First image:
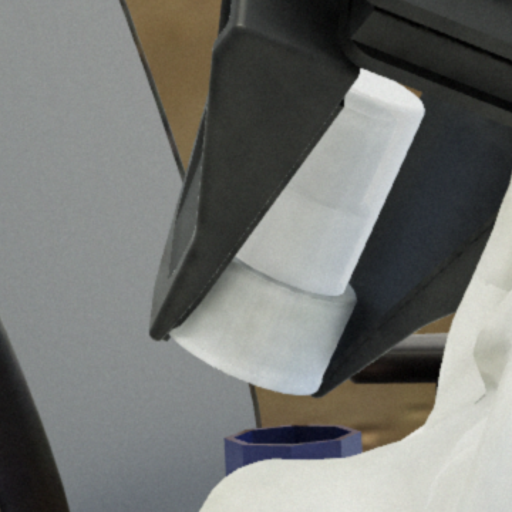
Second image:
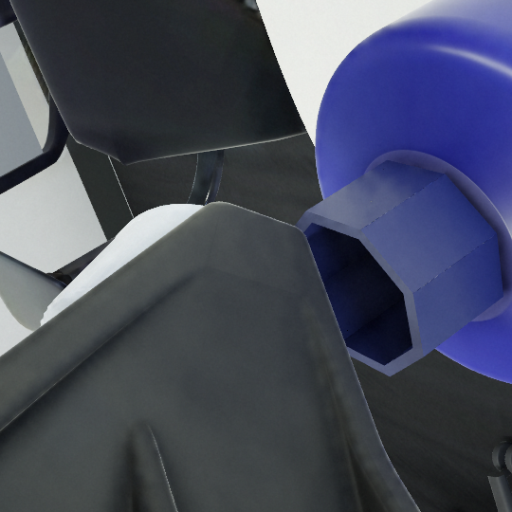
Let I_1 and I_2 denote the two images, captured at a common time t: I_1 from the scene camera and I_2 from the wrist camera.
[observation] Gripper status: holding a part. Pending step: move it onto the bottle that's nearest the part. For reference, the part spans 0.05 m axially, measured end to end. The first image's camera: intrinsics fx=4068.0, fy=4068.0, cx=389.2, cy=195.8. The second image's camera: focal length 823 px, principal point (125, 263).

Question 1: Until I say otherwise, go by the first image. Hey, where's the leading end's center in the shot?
(240, 354)

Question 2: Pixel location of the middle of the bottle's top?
(292, 434)

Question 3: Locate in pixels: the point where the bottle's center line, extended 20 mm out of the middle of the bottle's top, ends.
(286, 312)

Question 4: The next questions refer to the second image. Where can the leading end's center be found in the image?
(209, 305)

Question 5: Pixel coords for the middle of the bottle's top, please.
(348, 295)

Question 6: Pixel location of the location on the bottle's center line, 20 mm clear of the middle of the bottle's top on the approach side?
(215, 386)

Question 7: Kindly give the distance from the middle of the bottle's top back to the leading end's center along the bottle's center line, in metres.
0.0127 m

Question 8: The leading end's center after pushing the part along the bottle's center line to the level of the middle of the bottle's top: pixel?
(288, 254)

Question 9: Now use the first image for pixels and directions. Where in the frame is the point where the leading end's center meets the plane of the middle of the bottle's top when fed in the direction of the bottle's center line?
(244, 431)

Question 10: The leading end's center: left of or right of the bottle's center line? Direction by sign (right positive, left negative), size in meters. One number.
-0.0078

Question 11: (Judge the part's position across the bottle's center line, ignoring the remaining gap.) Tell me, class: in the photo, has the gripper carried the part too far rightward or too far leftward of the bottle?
It has carried it too far leftward.

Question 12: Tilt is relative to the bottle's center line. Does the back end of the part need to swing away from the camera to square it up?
Yes

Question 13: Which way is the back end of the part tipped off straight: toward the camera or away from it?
The back end is tipped toward the camera.

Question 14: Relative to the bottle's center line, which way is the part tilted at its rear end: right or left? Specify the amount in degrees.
Right, 26°

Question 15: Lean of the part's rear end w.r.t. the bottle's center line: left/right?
Right

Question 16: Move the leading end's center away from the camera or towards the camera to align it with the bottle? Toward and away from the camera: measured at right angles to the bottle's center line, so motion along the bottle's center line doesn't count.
Towards

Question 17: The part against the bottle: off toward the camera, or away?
away

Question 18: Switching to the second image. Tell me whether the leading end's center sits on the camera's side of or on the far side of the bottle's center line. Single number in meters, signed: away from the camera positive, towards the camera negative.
0.0060

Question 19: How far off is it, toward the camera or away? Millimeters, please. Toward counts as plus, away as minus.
-6.0 mm
